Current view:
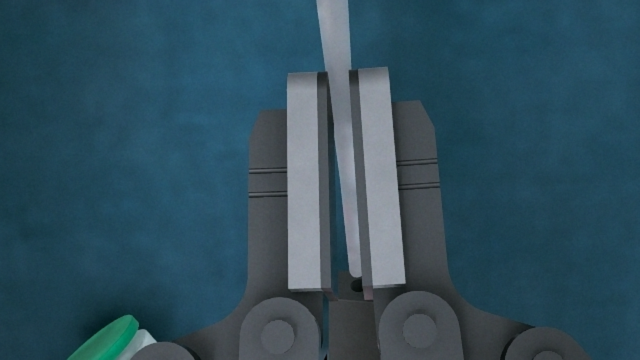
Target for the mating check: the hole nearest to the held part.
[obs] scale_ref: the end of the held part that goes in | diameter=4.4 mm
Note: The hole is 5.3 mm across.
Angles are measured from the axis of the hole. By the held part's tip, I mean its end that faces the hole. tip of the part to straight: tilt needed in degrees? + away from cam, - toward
-24°
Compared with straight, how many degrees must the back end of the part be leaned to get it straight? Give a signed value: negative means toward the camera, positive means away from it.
+24°
